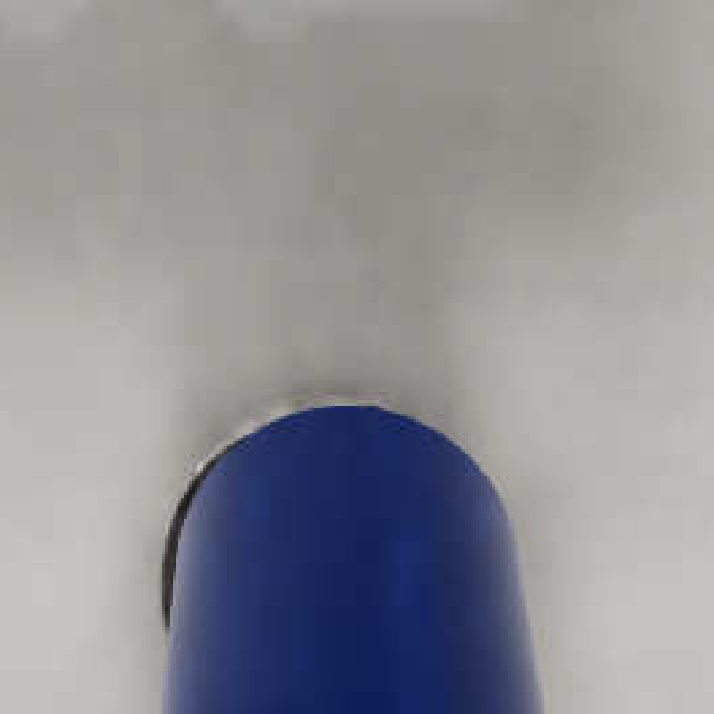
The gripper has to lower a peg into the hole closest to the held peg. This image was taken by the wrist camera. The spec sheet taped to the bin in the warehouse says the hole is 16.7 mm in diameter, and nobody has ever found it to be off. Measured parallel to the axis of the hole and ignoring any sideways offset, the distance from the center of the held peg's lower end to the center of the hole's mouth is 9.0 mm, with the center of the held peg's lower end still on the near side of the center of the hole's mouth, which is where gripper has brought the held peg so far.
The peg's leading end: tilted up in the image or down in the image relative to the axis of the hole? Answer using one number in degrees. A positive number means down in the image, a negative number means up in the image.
-31.3

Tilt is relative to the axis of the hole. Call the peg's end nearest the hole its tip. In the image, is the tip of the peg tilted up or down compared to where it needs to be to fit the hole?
up

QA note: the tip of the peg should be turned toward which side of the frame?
Left

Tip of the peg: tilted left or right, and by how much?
Right by 4.3°
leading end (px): (347, 568)
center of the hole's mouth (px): (329, 581)
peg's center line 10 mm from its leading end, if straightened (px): (369, 562)
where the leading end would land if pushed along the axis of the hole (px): (331, 572)
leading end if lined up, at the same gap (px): (346, 578)
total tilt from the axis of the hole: 31.6°
